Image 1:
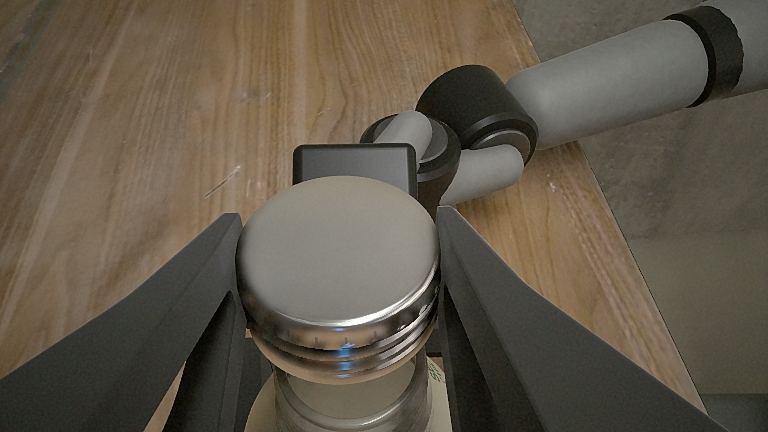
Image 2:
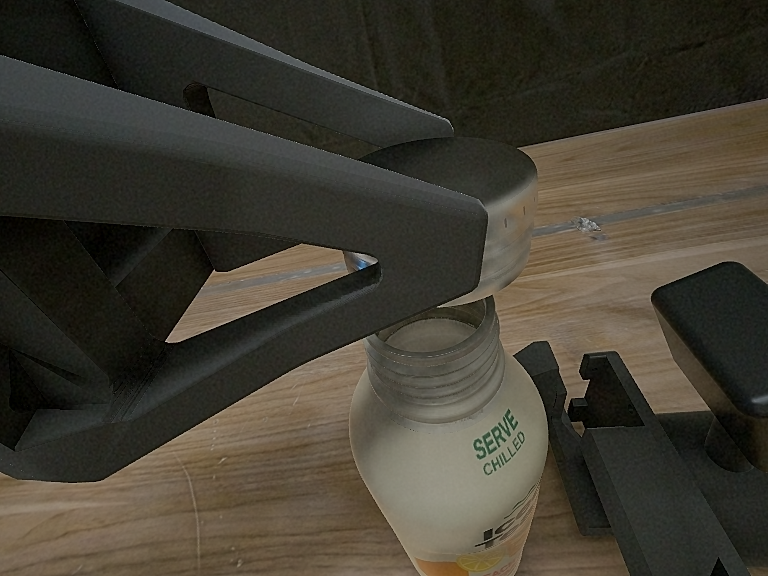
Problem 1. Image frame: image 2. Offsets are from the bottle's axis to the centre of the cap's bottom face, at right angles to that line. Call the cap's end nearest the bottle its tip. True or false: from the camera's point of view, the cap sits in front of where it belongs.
False

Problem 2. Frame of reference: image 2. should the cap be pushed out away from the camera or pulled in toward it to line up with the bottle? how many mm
pulled in toward the camera, 1 mm

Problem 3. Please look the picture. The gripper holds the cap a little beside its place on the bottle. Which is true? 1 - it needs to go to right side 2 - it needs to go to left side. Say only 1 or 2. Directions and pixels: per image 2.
2

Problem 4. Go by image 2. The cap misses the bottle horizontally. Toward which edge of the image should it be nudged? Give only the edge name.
left

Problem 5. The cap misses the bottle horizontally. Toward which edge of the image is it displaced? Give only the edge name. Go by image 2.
right

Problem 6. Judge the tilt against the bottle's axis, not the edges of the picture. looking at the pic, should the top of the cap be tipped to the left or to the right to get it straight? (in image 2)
left

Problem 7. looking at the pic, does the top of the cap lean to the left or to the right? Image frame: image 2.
right
